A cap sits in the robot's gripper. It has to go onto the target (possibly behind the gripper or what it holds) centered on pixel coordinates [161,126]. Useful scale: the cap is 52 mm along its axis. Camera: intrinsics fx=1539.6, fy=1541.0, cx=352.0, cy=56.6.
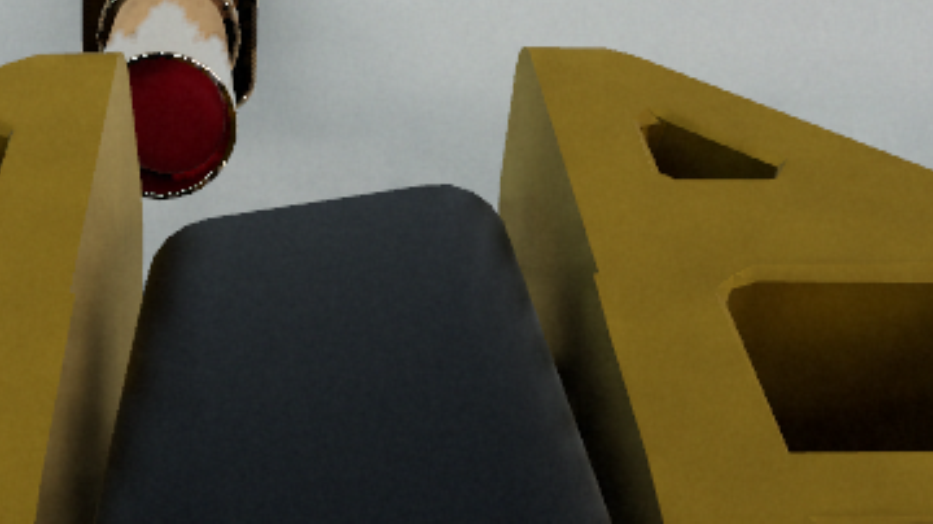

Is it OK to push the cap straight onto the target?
No. Tilt the cap's back end 4° right and 6° toward the top of the picture, pivoting on its leading end. Shift the cap 8 mm left and 3 mm toward the top of the picture. Then slide it straight on.
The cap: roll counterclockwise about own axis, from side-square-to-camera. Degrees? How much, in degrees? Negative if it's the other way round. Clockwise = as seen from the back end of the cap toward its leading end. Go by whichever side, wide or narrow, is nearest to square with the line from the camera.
5
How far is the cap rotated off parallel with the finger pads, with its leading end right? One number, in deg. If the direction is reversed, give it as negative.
0
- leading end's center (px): (344, 367)
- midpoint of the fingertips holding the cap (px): (322, 104)
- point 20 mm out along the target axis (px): (153, 218)
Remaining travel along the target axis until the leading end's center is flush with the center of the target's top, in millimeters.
Unclear from nearly end-on: probably 27 to 38 mm. A look from the side would help.
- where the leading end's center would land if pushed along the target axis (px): (295, 178)
